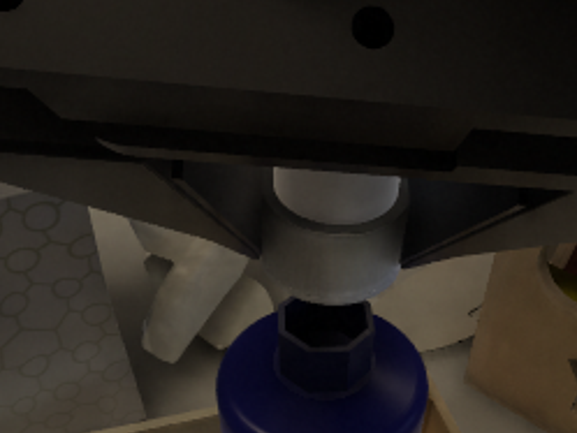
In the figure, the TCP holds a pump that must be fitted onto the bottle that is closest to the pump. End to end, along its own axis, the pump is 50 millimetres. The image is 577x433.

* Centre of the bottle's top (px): (325, 317)
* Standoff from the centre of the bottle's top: 20 mm
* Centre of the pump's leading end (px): (331, 253)
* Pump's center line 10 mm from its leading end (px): (334, 213)
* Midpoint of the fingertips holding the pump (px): (327, 231)
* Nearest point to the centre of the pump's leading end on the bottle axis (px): (328, 244)

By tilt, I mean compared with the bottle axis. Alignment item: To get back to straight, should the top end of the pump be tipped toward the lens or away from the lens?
The top end should be tipped 4.8° away from the lens.

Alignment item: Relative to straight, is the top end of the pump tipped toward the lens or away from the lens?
The top end is tipped 4.8° toward the lens.
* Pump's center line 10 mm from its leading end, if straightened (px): (333, 211)
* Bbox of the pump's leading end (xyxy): [259, 208, 401, 305]
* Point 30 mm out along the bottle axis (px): (330, 201)
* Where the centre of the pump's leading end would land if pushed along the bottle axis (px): (328, 326)

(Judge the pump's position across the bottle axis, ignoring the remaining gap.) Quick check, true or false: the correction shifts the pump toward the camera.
False
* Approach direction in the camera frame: [-0.09, 0.73, 0.67]
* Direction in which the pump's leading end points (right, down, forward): [-0.11, 0.67, 0.73]
